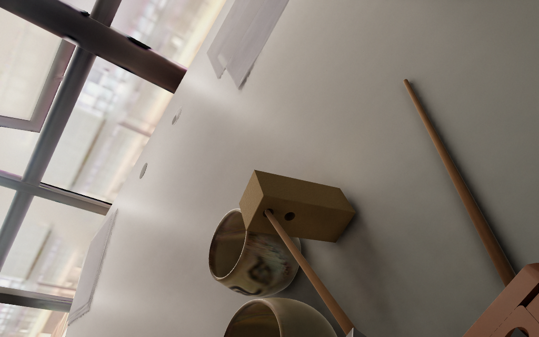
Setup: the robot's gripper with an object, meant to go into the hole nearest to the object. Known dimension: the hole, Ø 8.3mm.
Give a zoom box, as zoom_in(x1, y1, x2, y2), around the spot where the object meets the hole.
zoom_in(210, 170, 310, 270)
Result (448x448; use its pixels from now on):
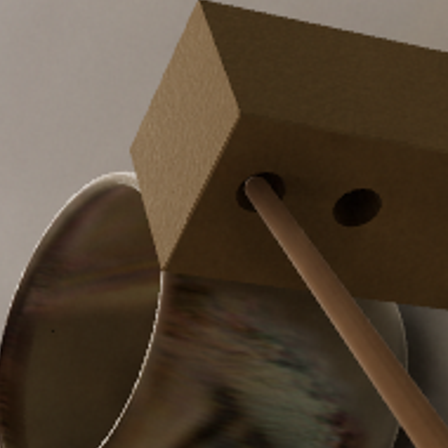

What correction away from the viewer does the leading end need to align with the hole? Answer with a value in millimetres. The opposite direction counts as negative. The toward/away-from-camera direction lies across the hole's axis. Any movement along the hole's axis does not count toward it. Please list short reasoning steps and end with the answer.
Leading end at (252, 181), hole at (261, 192)
Gap along the axis ≈ 0.4 mm
Pushed straight in, it lands at (251, 180)
Its miss has a component of 14.5 px toward the viewer
Scale that way ≈ 4.55 px/mm
Offset = 14.5 / 4.55 = 3.2 mm
So: 3.2

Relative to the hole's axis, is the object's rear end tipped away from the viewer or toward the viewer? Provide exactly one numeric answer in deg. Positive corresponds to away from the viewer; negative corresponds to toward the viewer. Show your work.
If it were straight, the object would be seen about 44° from end-on
It's seen about 41° from end-on
Its rear end leans 44 - 41 = 3° toward the viewer, so its leading end points away from the viewer
So: -3

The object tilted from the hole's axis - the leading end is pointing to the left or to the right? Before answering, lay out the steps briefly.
Leading end at (252, 181)
50 mm back along its center line: (395, 385)
If it were straight, that would be at (339, 426)
The difference has a component of 66.3 px to the right
At about 7.5 px/mm, that's 66.3 / 7.5 = 8.8 mm
Its rear end leans asin(8.8 / 50) = 10° that way, so its leading end points to the left
So: Left

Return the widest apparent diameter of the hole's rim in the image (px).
53

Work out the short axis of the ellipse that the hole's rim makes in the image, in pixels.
37

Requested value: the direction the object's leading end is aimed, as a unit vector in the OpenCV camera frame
[-0.39, -0.44, 0.81]

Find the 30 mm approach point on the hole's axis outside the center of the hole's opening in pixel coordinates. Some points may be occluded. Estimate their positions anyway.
(310, 328)
